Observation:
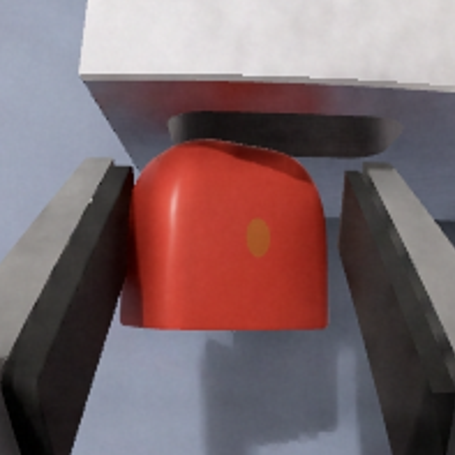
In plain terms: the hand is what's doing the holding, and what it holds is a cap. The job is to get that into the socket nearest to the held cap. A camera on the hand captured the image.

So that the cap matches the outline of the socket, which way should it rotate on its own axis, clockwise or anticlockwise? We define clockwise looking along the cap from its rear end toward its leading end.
Anticlockwise
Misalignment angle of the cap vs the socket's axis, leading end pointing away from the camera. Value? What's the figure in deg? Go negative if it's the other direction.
0
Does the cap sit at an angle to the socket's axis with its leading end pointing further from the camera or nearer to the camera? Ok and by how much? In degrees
0 deg
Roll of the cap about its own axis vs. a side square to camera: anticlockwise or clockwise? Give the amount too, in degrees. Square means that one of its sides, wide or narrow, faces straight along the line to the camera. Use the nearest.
Clockwise, 30 deg
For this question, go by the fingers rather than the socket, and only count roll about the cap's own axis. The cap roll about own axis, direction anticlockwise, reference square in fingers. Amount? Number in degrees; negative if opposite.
-31
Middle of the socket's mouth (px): [283, 137]
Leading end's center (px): [229, 150]
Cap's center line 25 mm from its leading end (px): [226, 324]
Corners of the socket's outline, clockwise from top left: [162, 110], [414, 118], [376, 159], [176, 153]
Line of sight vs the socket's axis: 73 deg
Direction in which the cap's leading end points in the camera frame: [0.02, -0.98, 0.17]
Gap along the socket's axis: 2.3 mm
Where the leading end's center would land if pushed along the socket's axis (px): [229, 135]
